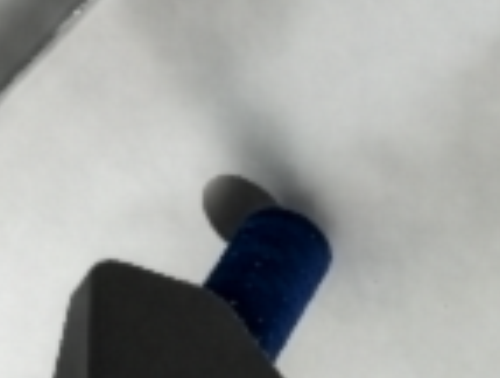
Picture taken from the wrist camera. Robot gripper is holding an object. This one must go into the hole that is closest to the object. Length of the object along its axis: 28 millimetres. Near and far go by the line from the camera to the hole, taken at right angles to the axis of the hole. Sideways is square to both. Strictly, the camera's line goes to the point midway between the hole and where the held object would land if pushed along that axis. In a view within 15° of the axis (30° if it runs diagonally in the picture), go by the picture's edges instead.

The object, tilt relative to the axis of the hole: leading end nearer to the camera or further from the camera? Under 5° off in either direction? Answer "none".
further
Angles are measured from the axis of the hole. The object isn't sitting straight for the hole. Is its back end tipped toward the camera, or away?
Toward
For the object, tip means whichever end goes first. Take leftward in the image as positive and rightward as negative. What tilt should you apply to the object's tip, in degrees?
-5°
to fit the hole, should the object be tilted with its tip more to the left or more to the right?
right
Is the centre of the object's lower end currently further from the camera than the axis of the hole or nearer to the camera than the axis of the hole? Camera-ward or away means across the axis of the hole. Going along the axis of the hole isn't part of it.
nearer
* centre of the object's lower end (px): (286, 245)
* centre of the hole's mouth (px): (245, 218)
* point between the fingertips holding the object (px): (104, 361)
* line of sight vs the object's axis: 42°
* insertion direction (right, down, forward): [0.57, -0.48, 0.67]
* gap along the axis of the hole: 1.2 mm
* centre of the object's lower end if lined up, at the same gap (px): (238, 227)
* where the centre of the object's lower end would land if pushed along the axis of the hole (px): (293, 236)
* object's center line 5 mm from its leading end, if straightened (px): (256, 282)
